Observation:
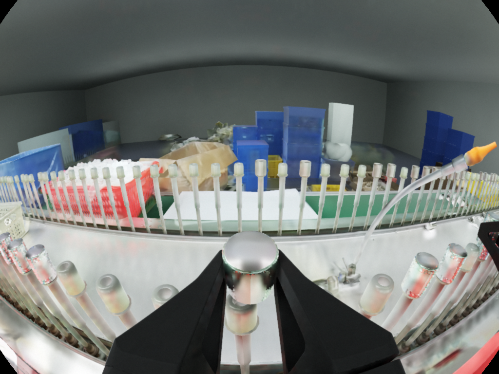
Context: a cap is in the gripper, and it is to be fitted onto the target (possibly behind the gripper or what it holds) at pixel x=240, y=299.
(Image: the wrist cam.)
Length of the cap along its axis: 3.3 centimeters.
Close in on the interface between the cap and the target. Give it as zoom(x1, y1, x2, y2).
zoom(190, 200, 340, 350)
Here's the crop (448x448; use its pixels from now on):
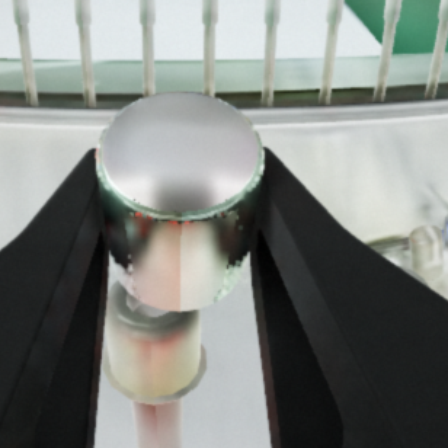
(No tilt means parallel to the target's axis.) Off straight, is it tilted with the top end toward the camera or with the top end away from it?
Top toward
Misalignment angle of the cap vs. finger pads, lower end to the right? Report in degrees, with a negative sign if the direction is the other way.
0
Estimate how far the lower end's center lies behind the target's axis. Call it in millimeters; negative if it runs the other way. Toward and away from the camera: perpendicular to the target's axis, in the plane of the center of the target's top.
-0.7
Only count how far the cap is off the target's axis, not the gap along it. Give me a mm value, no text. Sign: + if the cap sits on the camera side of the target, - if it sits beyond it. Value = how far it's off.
0.7
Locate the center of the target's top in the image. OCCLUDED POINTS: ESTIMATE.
[151, 296]
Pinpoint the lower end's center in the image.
[178, 251]
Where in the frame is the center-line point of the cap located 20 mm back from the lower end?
[179, 193]
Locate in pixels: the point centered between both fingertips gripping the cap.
[178, 173]
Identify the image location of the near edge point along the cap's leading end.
[181, 311]
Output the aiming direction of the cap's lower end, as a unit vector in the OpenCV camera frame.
[0.00, 0.83, 0.56]
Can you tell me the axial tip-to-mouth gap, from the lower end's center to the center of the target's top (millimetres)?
15.5
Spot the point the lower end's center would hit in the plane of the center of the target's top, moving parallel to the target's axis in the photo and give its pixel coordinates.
[178, 298]
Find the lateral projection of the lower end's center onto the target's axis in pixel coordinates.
[148, 249]
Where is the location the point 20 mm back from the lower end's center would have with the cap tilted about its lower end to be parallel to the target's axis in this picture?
[179, 174]
